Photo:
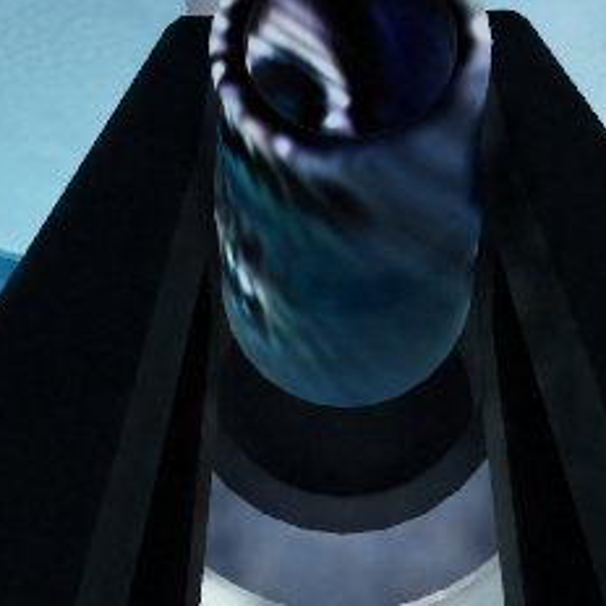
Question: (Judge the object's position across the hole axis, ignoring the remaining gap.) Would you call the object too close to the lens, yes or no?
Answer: Yes
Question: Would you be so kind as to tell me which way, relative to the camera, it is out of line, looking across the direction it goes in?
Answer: Toward the camera
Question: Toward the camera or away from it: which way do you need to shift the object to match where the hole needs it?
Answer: Away
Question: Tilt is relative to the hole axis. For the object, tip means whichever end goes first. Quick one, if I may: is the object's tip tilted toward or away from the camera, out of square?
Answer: Toward
